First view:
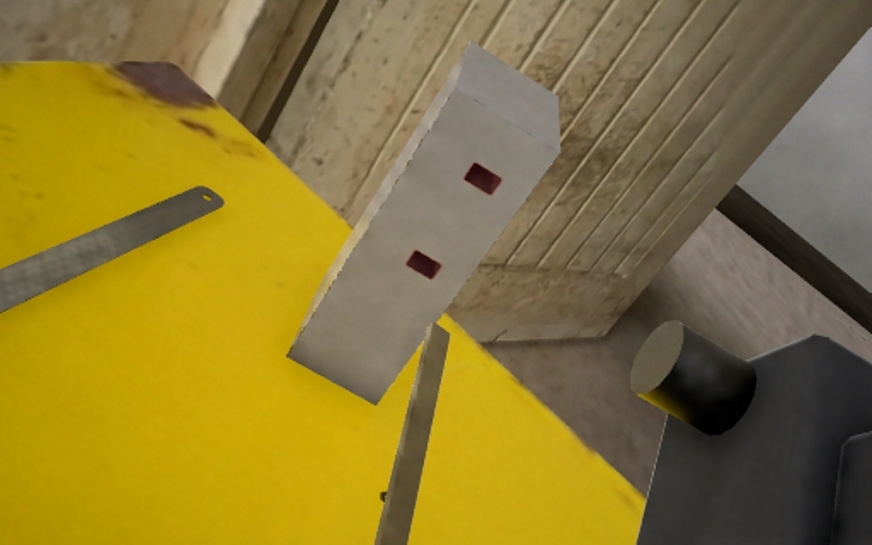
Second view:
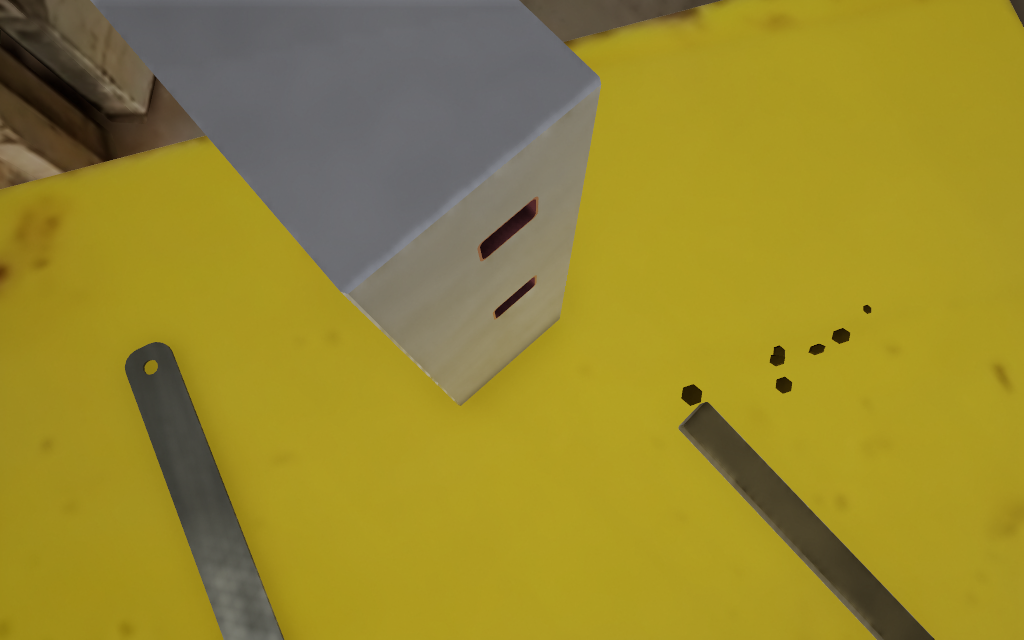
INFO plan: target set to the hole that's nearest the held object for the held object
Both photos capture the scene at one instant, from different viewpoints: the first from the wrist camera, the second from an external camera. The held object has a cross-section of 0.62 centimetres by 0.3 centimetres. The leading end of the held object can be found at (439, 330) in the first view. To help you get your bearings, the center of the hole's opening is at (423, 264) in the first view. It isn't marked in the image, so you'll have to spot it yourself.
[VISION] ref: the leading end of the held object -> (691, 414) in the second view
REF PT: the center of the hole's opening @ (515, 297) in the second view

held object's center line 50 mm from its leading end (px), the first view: (408, 466)
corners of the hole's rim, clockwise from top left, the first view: (415, 249), (442, 265), (431, 279), (405, 264)
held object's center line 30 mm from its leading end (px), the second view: (825, 554)
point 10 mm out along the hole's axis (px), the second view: (553, 338)
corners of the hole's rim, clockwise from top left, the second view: (494, 310), (534, 275), (534, 285), (496, 318)
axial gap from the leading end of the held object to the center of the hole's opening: 3.5 cm
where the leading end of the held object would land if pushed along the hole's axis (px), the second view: (548, 263)
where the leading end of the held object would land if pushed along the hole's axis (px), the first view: (451, 269)
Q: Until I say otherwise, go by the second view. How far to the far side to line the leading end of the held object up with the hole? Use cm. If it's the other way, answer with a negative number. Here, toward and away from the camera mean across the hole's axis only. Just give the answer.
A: 0.2
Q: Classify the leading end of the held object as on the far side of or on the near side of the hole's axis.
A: near side
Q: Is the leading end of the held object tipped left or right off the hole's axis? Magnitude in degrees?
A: left, 0.1°
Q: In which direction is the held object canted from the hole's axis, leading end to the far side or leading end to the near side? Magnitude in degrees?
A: near side, 4.8°
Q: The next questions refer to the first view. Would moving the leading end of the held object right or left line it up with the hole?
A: left
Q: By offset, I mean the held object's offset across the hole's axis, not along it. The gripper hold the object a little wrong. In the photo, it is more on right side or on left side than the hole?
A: Right side
